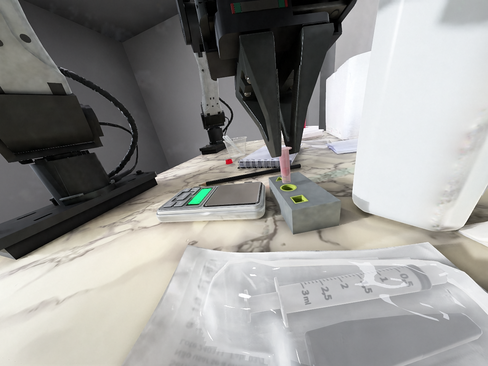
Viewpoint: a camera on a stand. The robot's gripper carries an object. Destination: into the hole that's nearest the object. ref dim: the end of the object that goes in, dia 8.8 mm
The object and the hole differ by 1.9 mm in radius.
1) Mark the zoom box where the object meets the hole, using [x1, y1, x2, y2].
[240, 120, 340, 220]
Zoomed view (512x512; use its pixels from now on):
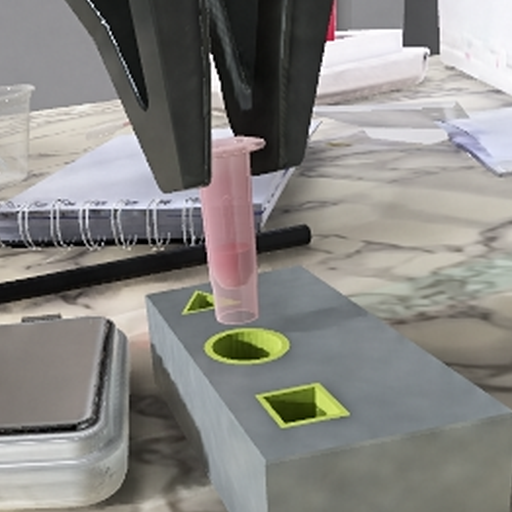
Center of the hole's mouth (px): (246, 345)
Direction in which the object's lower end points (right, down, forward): [0.18, 0.93, 0.31]
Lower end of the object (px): (237, 316)
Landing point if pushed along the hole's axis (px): (239, 338)
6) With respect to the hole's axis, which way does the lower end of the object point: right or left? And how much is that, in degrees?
Right, 1.7°
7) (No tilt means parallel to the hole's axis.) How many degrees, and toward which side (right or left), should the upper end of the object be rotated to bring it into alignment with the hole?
1.7° to the right
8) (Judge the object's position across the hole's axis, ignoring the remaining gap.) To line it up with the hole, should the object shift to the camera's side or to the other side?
the camera's side
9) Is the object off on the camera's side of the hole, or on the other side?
the other side
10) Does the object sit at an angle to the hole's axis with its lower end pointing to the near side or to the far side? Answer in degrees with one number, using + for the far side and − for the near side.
-3.6
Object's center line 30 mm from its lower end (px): (222, 158)
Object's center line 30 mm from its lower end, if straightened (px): (227, 159)
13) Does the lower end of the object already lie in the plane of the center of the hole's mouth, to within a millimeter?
No
